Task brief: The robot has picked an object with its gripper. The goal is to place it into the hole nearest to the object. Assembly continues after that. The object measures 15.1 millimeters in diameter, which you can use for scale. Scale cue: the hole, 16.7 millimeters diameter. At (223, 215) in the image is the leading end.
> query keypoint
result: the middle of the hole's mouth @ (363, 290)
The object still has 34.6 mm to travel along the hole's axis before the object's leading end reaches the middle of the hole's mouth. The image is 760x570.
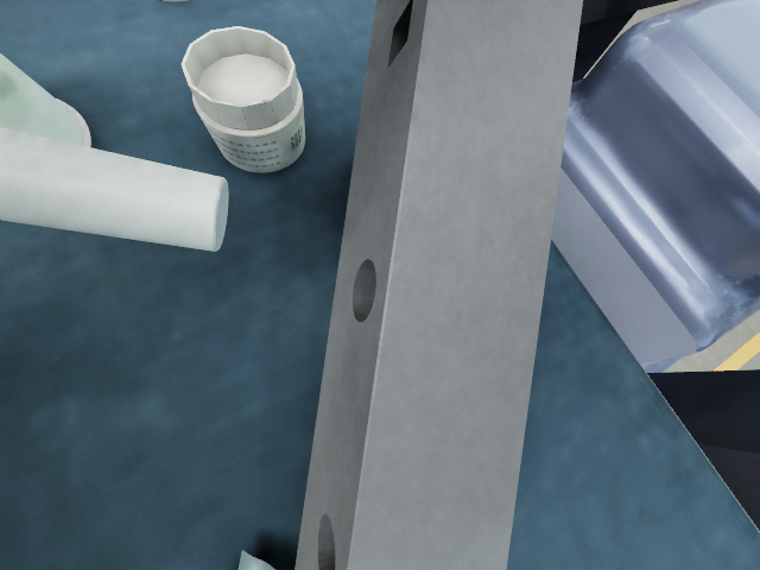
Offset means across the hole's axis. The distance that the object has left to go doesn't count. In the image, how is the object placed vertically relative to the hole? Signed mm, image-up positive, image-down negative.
+12 mm
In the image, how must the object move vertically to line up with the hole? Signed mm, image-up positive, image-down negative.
-12 mm
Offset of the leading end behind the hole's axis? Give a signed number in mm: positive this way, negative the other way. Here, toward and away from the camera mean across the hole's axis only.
-4
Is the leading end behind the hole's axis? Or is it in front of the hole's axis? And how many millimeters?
In front, 4 mm
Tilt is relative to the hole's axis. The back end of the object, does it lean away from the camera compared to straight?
Yes
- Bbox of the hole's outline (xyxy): [352, 259, 376, 322]
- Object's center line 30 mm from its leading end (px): (30, 180)
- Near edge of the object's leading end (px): (217, 211)
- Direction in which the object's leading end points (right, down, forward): [0.93, 0.13, 0.35]
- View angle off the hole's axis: 70°
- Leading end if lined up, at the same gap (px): (216, 270)
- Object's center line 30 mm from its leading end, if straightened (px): (25, 176)
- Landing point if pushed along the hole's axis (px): (375, 246)
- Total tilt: 3°
